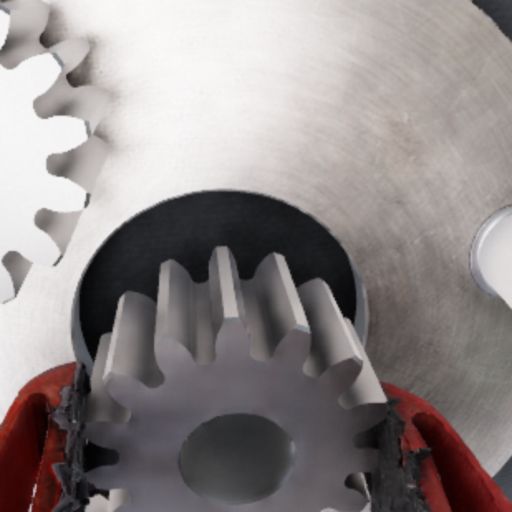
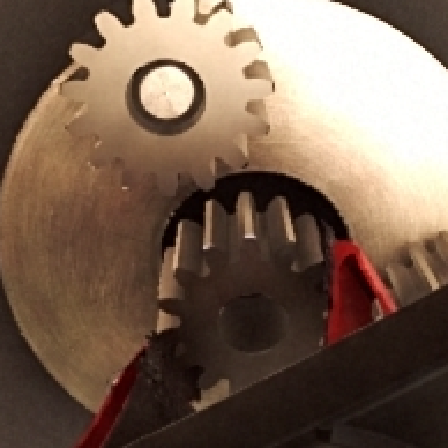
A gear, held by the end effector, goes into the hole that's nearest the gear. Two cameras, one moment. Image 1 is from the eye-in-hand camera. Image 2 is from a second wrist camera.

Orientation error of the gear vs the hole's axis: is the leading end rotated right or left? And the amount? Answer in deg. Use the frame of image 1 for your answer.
0°

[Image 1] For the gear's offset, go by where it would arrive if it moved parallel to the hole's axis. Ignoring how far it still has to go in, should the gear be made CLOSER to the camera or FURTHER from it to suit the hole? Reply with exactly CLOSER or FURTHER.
CLOSER

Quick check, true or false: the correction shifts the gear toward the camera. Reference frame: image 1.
True
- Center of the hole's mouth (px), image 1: (220, 333)
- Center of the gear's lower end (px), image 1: (227, 366)
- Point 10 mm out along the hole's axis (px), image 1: (223, 363)
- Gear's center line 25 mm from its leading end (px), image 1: (237, 459)
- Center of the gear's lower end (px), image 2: (248, 270)
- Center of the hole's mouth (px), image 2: (256, 265)
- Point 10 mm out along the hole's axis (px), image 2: (257, 283)
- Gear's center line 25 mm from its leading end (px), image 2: (252, 324)
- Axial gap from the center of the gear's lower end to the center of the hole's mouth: 7 mm
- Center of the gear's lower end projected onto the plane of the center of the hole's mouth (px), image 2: (247, 259)
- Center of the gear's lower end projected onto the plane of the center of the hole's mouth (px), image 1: (225, 347)
